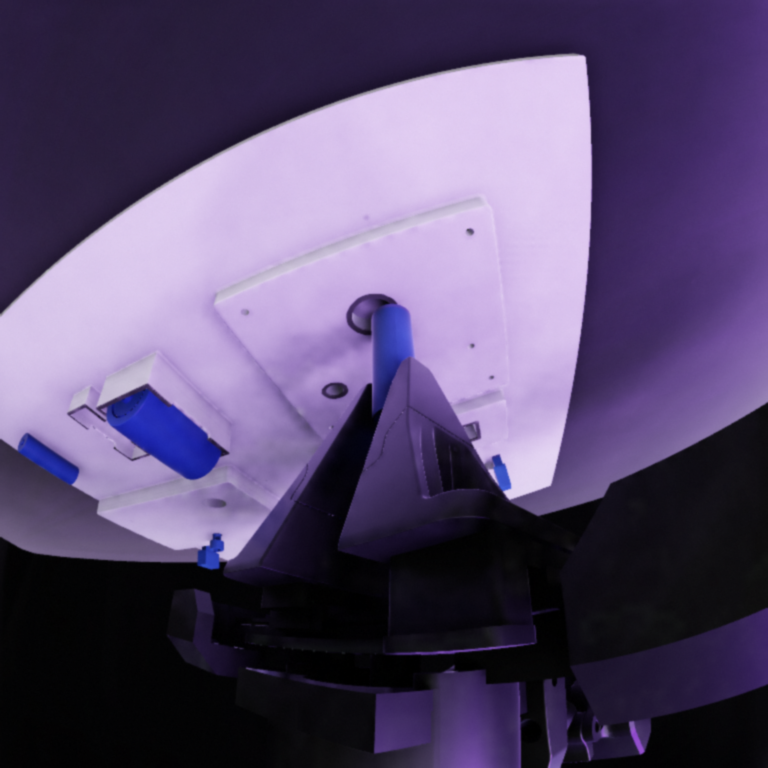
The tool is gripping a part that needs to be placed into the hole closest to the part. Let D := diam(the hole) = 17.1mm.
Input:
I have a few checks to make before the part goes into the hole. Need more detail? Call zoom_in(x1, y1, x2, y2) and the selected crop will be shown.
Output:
zoom_in(330, 250, 460, 380)
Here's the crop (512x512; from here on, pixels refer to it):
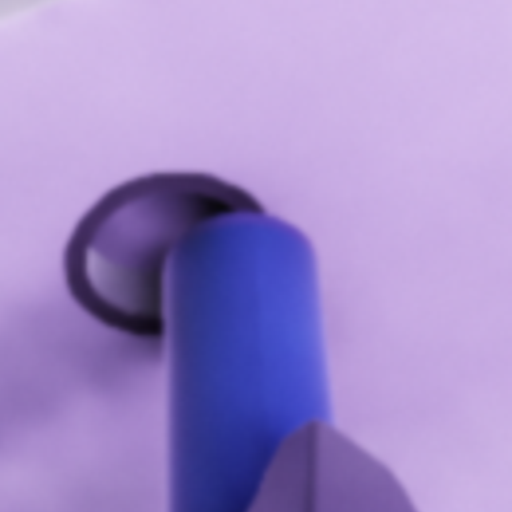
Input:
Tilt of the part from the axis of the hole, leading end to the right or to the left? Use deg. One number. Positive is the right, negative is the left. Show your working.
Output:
Leading end at (241,268)
20 mm back along its center line: (250,410)
If it were straight, that would be at (278,407)
The difference has a component of 28.1 px to the left
At about 10.77 px/mm, that's 28.1 / 10.77 = 2.6 mm
Its tail end leans asin(2.6 / 20) = 7° that way, so its leading end points to the right
Answer: 7
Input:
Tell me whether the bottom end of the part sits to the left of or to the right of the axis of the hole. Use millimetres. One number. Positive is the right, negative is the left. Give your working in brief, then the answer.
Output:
Leading end at (241,268), hole at (169,257)
Gap along the axis ≈ 3.3 mm
Pushed straight in, it lands at (236,248)
Its miss has a component of 66.7 px to the right
Scale that way ≈ 9.71 px/mm
Offset = 66.7 / 9.71 = 6.9 mm
Answer: 6.9
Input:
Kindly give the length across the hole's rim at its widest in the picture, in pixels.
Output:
167
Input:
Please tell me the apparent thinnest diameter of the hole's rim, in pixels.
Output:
125
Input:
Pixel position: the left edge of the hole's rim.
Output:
(88,277)
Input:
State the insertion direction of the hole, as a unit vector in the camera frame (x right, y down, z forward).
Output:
[-0.16, -0.76, 0.63]
